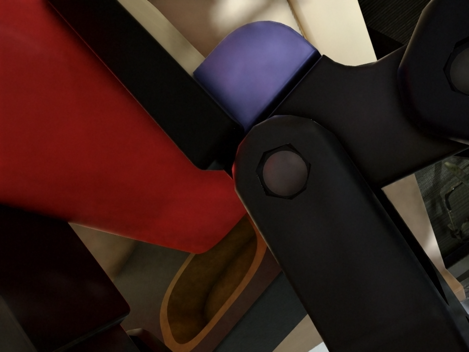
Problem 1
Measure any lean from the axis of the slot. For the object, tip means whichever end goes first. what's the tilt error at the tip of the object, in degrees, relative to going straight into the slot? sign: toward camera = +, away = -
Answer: -8°
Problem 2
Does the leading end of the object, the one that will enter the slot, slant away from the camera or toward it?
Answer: away
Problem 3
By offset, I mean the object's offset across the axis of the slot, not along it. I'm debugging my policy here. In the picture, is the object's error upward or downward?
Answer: Upward
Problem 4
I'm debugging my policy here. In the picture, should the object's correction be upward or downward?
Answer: Downward
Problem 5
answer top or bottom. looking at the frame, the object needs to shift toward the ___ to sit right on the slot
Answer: bottom
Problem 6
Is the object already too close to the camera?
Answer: Yes
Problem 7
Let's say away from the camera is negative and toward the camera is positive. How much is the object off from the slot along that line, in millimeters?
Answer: +5.2 mm
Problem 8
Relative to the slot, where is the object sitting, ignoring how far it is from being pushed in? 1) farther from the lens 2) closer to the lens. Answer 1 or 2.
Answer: 2
